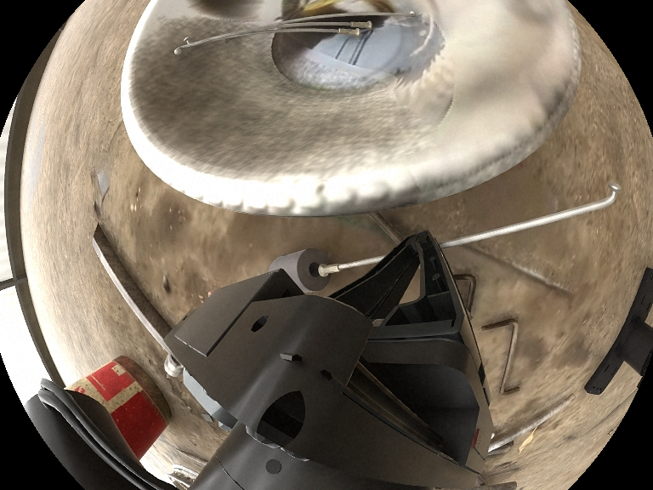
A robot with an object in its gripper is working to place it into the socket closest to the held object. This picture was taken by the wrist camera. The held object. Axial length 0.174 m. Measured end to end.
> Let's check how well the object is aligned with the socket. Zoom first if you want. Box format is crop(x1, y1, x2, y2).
crop(270, 220, 370, 320)
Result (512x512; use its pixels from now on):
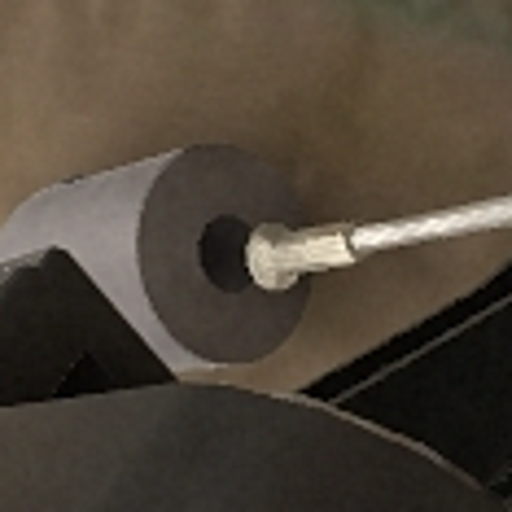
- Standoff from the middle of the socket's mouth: 1.7 mm
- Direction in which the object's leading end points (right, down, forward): [-0.65, 0.20, 0.73]
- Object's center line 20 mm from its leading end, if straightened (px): (368, 241)
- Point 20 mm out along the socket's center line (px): (331, 235)
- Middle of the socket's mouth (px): (230, 253)
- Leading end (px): (265, 258)

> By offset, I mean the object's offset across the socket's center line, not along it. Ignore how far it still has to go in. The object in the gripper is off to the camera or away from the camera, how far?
Away from the camera, 4.4 mm.

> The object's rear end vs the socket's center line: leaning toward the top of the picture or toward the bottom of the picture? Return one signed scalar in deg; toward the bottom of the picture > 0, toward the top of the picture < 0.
-0.9

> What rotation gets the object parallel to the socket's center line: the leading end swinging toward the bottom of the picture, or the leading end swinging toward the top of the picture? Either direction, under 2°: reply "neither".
neither
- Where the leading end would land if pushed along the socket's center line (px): (257, 259)
